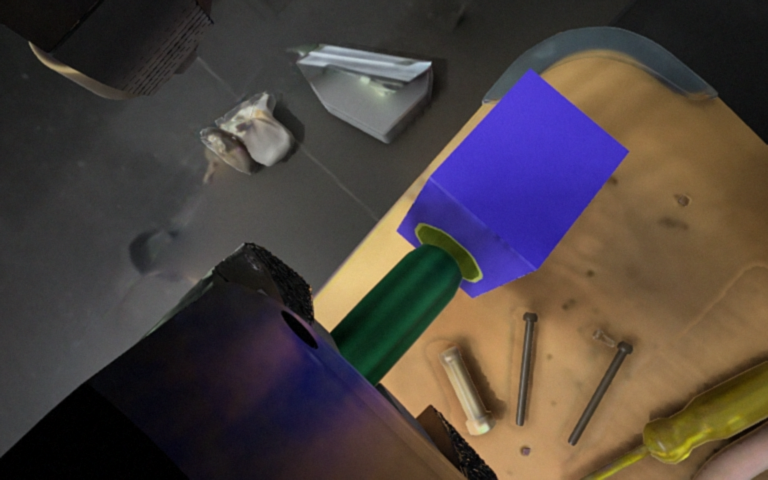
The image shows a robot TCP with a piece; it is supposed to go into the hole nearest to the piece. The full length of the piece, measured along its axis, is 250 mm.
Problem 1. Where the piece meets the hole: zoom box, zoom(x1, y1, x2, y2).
zoom(340, 160, 540, 360)
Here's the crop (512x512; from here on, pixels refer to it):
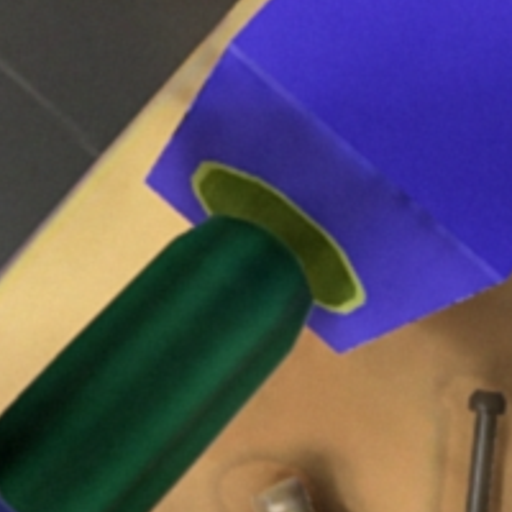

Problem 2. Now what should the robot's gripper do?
Tilt the piece's back end 2° to the right and 6° nearer to the camera, pivoting on its leading end. Shift the piece 2 mm further from the camera. Then push it straight in.

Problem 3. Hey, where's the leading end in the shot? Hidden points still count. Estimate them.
[276, 246]

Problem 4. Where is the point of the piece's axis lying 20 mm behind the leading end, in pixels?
[179, 350]

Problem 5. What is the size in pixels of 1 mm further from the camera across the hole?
2.4

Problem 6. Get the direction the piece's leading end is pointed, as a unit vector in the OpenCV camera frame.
[0.69, -0.70, 0.18]

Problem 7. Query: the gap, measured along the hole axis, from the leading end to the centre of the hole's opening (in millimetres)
1

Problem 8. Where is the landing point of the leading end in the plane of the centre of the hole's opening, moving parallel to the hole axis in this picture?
[282, 239]
